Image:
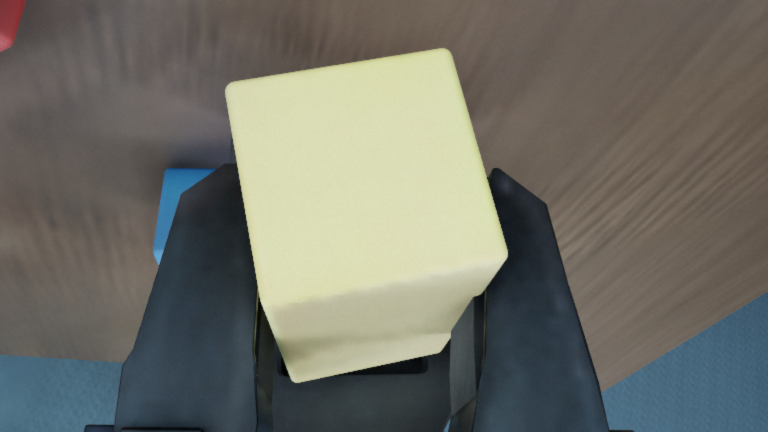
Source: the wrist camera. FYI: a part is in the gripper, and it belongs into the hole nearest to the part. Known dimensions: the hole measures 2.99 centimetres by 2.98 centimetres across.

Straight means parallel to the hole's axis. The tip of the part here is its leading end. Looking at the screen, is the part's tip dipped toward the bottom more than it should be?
Yes
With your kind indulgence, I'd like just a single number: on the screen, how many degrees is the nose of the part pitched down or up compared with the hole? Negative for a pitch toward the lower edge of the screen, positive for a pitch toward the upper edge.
-8°
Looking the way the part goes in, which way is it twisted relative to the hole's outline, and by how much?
Counterclockwise, 11°
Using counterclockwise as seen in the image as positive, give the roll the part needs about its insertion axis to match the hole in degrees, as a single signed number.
-11
